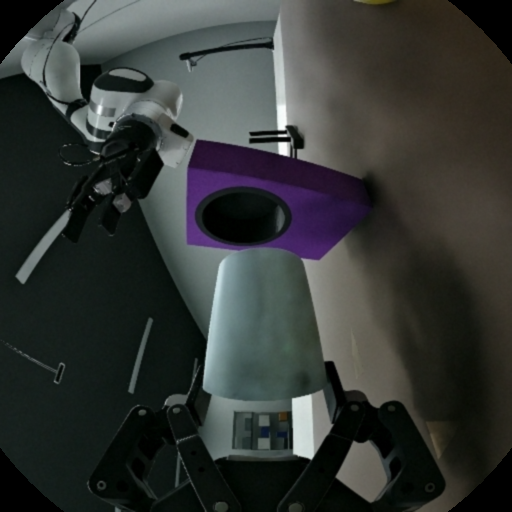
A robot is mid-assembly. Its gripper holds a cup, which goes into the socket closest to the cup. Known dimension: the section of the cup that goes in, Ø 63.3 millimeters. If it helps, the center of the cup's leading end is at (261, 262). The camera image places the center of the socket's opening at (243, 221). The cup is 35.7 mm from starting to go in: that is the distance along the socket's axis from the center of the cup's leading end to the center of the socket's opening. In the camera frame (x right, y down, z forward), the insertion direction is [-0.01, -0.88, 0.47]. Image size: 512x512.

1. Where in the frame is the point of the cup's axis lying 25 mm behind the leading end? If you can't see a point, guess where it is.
(262, 297)
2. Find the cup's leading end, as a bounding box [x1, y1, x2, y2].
[223, 245, 299, 274]
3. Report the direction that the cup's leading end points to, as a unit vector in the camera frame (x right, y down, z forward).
[-0.02, -0.92, 0.39]
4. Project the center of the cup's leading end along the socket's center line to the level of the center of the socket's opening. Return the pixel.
(260, 220)
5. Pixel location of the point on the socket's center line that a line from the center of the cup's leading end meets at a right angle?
(242, 262)
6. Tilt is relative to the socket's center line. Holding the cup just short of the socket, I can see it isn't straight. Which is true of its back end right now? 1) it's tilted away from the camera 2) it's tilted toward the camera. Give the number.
1
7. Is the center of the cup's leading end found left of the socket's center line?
No
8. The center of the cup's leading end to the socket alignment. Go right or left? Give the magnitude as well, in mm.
13.5 mm left
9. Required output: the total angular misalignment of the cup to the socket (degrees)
5.1
